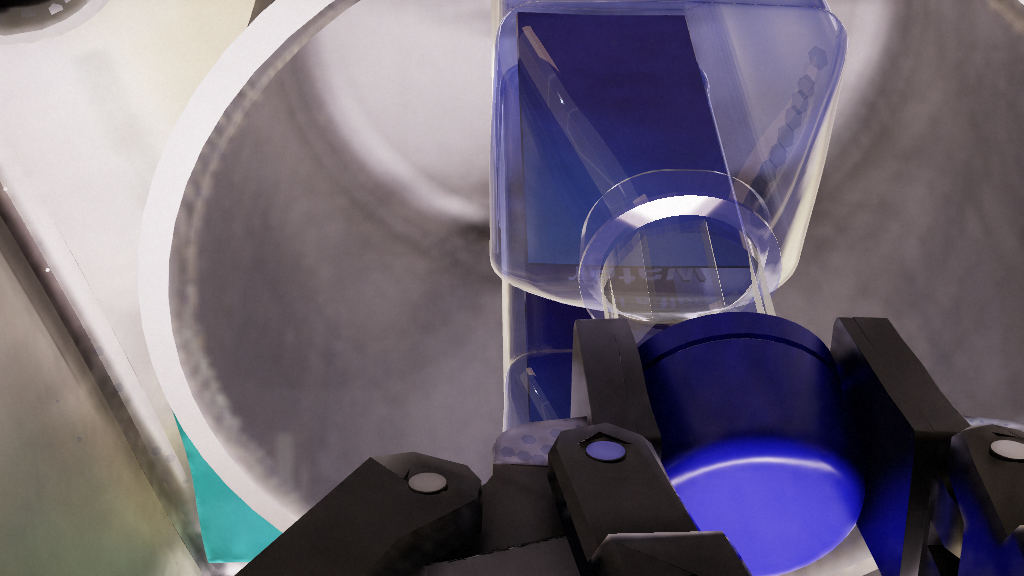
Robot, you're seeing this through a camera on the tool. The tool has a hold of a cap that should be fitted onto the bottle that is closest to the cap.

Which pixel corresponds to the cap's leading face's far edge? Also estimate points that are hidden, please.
[737, 460]

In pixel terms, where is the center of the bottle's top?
[697, 370]

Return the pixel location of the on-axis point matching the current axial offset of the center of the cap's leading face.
[702, 396]

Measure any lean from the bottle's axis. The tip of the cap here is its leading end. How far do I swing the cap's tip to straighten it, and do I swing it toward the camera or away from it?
2°, away from the camera

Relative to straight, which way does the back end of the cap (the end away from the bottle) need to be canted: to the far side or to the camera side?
Camera side

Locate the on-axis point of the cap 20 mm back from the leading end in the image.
[745, 506]

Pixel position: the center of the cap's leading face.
[724, 392]

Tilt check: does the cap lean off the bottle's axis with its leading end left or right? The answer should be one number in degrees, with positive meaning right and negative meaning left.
1

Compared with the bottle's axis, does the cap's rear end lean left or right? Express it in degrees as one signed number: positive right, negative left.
-1

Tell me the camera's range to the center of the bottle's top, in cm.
17.9 cm

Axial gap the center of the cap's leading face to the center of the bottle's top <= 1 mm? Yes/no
no

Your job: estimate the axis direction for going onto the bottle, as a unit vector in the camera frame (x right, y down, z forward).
[-0.02, -0.65, 0.76]
